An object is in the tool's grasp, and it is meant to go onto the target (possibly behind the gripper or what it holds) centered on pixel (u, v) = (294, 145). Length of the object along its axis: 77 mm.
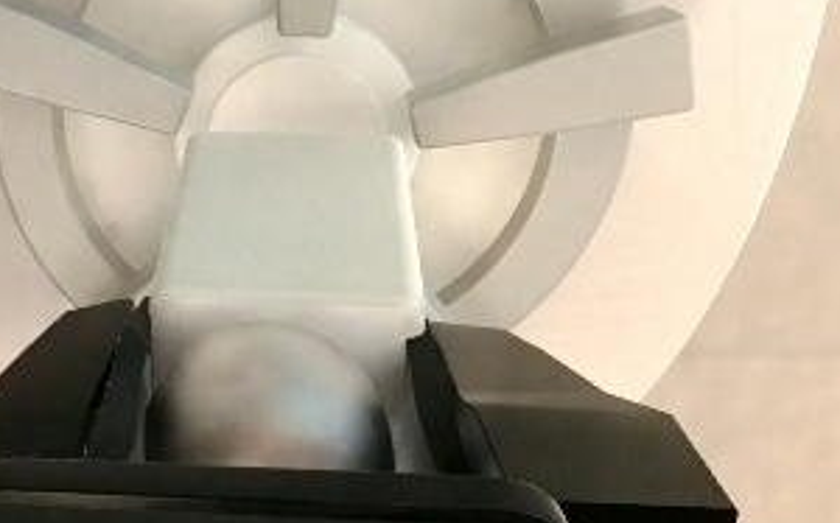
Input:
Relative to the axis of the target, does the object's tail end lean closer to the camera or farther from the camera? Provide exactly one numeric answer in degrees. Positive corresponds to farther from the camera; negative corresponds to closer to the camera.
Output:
-2
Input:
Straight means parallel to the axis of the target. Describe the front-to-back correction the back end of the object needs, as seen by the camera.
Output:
Leaning away from the camera
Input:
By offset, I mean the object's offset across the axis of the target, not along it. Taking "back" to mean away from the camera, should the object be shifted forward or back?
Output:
forward
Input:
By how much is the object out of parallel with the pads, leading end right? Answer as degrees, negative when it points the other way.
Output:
0
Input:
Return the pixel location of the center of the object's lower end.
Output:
(289, 232)
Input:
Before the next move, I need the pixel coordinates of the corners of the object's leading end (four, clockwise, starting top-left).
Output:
(186, 130), (404, 133), (387, 328), (189, 319)
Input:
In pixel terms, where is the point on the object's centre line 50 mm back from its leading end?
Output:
(282, 385)
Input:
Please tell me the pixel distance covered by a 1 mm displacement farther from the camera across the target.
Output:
4.8
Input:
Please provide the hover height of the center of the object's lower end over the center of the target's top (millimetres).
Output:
33.5 mm
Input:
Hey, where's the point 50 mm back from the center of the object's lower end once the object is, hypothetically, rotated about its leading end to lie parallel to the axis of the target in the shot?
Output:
(284, 396)
